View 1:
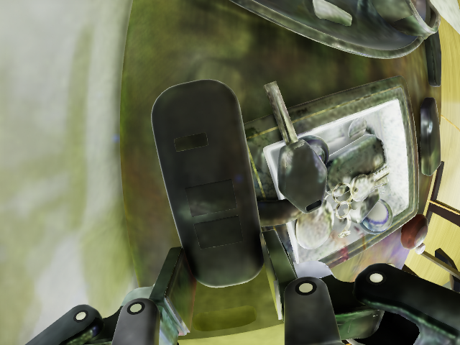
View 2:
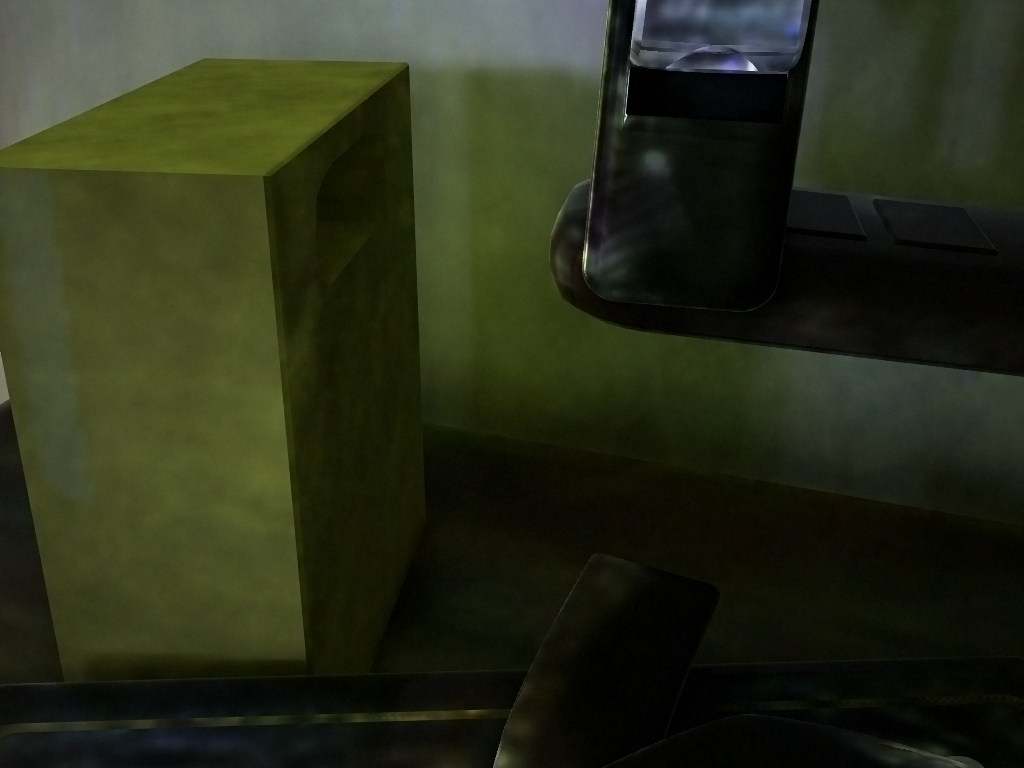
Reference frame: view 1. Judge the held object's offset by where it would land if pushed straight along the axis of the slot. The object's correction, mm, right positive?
-9.7 mm
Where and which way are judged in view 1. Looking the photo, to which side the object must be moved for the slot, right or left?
Left
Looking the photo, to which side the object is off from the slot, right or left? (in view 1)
Right
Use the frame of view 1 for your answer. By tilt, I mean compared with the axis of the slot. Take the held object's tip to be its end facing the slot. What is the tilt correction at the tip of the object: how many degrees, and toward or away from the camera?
4° away from the camera
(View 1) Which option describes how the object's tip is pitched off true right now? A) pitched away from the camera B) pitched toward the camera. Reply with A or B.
B
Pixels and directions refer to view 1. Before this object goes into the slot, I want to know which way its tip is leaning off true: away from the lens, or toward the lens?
Toward the lens
